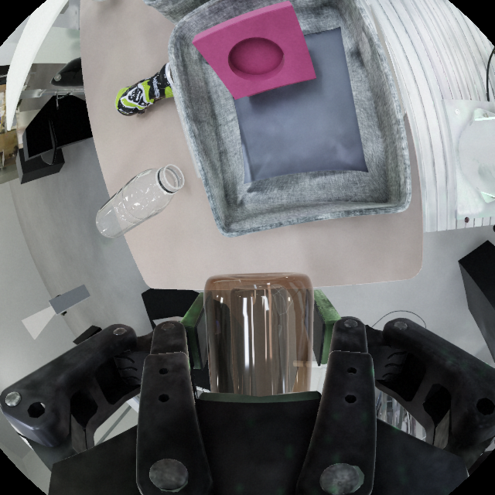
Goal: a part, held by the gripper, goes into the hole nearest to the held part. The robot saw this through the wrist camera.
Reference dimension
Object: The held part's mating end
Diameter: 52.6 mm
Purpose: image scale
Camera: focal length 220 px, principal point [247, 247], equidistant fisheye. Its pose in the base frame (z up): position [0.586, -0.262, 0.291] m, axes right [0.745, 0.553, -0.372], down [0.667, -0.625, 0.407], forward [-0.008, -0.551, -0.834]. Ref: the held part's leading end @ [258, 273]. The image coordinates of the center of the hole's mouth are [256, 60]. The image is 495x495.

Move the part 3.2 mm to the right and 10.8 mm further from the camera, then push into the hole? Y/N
No. Tilt the part's back end 7° nearer to the camera, pivoting on its leading end. Then make that move, and push it straight in.
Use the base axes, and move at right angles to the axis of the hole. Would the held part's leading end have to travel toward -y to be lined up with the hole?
Yes
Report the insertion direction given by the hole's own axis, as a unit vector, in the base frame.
[-0.66, 0.49, -0.57]
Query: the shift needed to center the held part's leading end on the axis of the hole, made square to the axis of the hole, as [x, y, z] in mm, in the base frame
[4.3, -4.9, -9.2]
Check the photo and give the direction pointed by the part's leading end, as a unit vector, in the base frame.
[-0.69, 0.55, -0.47]
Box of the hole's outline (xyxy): [227, 37, 284, 81]
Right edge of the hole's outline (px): [284, 60]
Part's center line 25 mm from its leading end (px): [259, 324]
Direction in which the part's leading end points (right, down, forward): [-0.03, -0.99, 0.10]
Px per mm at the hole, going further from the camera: 0.8
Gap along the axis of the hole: 197.7 mm
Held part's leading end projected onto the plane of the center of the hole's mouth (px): [252, 51]
